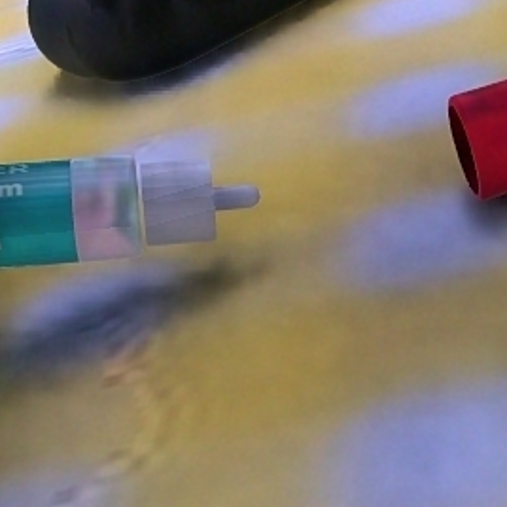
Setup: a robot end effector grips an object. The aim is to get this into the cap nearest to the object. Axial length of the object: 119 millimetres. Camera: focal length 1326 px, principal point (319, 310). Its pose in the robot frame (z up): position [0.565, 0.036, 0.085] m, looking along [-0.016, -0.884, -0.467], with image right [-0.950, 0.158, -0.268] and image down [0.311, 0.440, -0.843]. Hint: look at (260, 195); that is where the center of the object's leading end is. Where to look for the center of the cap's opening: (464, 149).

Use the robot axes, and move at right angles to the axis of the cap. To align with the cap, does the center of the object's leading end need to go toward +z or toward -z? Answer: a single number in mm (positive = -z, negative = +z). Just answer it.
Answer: 1.2
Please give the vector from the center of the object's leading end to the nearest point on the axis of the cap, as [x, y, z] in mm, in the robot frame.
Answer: [0.0, 4.7, -1.2]
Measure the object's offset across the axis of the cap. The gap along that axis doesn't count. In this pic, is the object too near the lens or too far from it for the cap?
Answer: Too far
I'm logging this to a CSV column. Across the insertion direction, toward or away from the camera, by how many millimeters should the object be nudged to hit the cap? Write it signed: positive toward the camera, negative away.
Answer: 3.8
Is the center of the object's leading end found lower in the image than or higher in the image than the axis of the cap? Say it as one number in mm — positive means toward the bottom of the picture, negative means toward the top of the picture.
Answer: -2.9
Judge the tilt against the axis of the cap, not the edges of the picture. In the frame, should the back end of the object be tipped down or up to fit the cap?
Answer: down
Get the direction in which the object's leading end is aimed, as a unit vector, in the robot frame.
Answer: [-0.97, 0.01, -0.24]
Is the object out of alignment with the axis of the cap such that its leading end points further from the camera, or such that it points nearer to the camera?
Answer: further
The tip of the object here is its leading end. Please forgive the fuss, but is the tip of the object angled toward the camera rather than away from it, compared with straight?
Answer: No
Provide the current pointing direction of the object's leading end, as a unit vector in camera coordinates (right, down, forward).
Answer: [0.99, -0.09, 0.12]
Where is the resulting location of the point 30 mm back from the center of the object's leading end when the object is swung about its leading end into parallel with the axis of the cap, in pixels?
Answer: (69, 257)
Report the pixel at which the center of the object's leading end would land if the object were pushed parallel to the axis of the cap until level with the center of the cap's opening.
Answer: (454, 132)
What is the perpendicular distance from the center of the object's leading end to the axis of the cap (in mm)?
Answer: 4.8 mm
